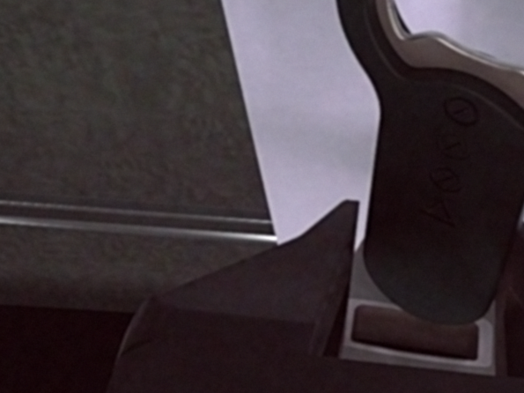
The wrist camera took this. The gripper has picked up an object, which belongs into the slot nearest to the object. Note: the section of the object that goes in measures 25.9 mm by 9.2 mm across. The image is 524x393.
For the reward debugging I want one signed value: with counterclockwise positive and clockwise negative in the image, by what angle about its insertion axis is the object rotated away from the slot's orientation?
-20°
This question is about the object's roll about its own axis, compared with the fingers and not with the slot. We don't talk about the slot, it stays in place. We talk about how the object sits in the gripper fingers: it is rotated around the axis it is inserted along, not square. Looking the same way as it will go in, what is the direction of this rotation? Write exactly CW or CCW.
CW
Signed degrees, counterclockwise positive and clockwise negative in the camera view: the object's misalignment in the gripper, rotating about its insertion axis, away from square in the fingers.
-21°
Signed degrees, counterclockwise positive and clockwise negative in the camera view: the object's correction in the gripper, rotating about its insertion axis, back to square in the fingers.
21°
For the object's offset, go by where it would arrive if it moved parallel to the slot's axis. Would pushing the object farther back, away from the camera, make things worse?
No
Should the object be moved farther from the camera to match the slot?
Yes
